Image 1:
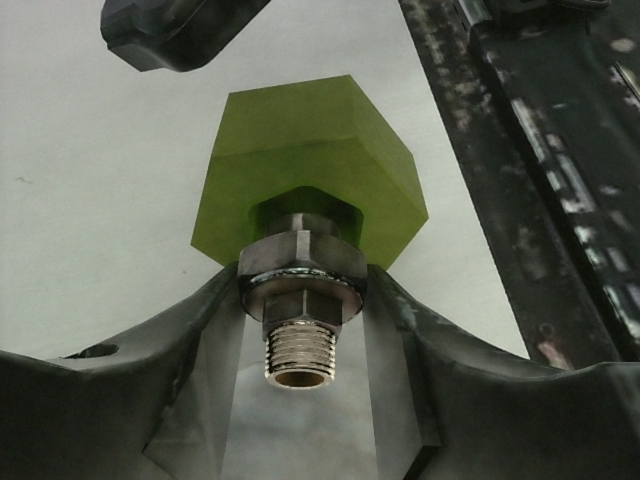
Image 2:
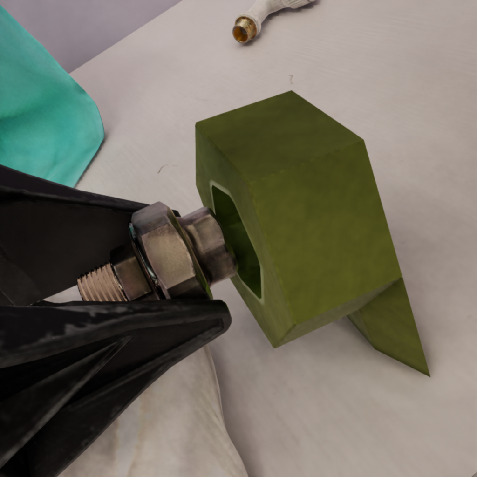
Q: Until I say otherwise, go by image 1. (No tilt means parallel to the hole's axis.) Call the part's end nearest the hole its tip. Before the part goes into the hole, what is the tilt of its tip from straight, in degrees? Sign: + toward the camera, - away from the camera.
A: +6°

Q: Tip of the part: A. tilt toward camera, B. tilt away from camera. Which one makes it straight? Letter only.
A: B

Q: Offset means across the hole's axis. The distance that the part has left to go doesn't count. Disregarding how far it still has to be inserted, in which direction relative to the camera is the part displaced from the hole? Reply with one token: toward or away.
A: toward

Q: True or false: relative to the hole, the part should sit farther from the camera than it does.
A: True
